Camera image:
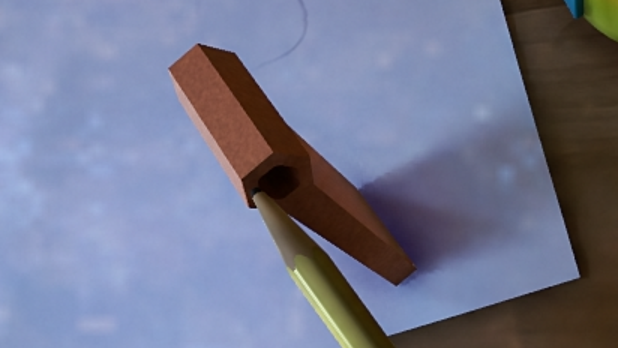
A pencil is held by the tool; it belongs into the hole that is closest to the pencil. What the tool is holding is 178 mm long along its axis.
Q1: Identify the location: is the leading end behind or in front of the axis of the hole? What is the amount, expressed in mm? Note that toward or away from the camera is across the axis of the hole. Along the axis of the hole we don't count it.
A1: 3.5 mm in front
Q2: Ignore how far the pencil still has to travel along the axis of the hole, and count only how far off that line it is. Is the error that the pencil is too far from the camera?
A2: No
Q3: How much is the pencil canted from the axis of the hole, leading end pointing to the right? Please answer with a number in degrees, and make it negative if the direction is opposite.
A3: -2
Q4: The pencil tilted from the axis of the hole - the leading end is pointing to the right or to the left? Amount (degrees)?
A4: 2 deg left
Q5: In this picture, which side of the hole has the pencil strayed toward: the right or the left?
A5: It has strayed toward the left.
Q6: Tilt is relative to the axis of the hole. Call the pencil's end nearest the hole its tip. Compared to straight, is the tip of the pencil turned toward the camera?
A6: Yes
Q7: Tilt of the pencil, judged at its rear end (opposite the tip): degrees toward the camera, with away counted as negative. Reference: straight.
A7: -19°
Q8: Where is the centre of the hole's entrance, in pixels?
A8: (279,182)
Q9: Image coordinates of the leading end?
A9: (253,188)
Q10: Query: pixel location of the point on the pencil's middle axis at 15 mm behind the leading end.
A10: (302,255)
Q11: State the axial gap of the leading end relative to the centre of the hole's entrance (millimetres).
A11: 1.5
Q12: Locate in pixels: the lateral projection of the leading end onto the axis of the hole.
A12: (283,188)
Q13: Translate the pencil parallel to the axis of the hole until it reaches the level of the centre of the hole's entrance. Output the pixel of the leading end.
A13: (249,182)
